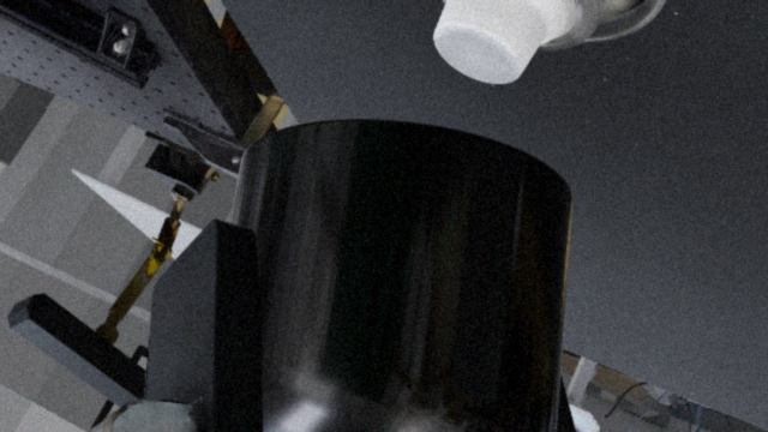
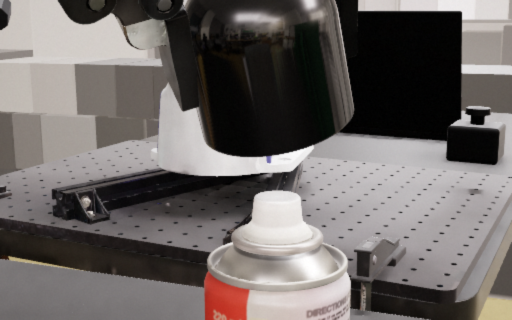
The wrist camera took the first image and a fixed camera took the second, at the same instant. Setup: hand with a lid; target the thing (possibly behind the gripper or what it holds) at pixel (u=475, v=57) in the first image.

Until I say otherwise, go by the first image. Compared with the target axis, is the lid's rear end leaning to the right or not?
yes

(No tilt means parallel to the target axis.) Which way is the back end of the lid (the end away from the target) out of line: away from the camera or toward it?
Toward it

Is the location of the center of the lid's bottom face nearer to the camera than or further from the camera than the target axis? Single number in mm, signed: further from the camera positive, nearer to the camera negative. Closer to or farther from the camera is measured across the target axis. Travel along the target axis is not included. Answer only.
-0.2
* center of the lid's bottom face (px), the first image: [405, 190]
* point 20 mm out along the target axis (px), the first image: [425, 156]
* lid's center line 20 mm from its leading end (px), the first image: [390, 311]
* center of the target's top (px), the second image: [277, 195]
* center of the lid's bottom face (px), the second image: [277, 120]
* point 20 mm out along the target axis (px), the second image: [276, 139]
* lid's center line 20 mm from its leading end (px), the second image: [266, 66]
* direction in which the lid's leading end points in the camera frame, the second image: [0.20, 0.87, 0.45]
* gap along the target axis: 26.8 mm
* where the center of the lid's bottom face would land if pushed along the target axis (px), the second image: [278, 195]
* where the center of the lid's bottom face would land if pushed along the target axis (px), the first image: [473, 56]
